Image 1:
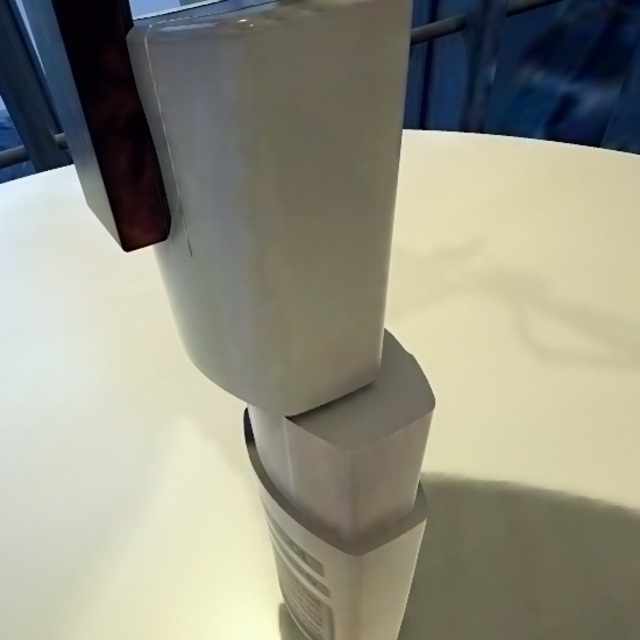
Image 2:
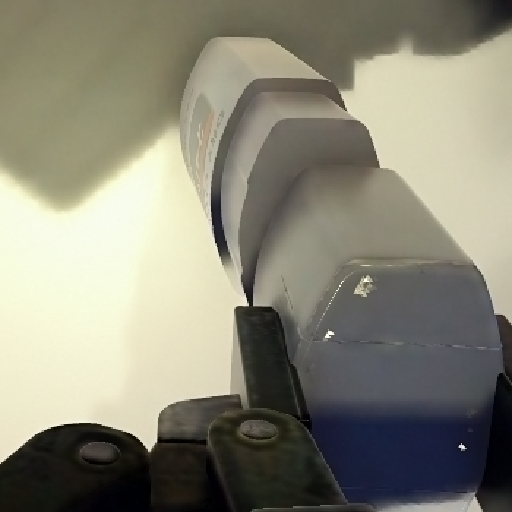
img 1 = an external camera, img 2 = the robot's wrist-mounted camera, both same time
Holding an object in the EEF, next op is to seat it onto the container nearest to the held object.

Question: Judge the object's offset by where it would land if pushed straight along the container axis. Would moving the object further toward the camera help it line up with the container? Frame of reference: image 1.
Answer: Yes
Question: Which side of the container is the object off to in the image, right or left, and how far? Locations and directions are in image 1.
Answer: Left, 9 mm
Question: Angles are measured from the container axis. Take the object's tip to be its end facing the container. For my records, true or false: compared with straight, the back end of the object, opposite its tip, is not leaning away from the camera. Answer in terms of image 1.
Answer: False
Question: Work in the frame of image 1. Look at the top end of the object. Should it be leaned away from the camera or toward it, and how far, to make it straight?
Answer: Toward the camera, 4 degrees
